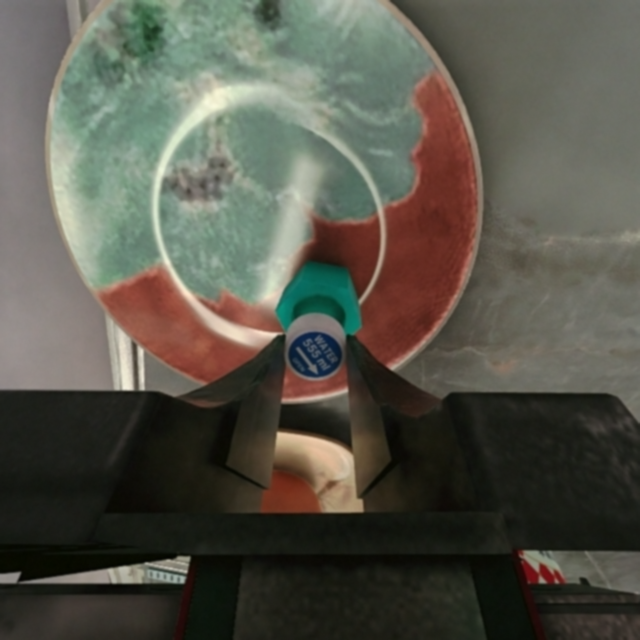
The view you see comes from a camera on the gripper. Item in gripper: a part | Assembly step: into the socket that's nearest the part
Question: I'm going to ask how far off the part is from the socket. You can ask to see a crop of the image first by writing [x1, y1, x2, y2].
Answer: [260, 240, 400, 380]
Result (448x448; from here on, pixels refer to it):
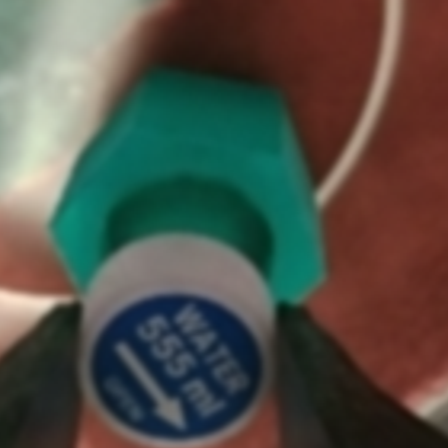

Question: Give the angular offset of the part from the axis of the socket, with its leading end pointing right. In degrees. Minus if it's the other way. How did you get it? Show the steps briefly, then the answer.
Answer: Leading end at (178, 321)
10 mm back along its center line: (177, 353)
If it were straight, that would be at (172, 359)
The difference has a component of 3.6 px right
At about 6.71 px/mm, that's 3.6 / 6.71 = 0.5 mm
Its tail end leans asin(0.5 / 10) = 3° that way, so its leading end points left
Answer: -3

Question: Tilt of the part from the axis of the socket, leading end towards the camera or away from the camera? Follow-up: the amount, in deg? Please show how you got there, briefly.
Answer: If it were straight, the part would be seen about 35° from end-on
It's seen about 29° from end-on
Its tail end leans 35 - 29 = 6° towards the camera, so its leading end points away from the camera
Answer: away, 6 degrees
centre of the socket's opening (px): (186, 253)
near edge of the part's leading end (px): (190, 234)
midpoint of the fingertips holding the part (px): (177, 298)
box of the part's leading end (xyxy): [82, 234, 272, 400]
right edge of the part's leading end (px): (271, 332)
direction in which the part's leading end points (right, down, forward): [0.00, -0.41, 0.91]
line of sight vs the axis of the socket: 31 degrees
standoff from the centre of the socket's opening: 18.4 mm
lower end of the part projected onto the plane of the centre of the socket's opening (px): (186, 261)
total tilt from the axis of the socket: 7 degrees
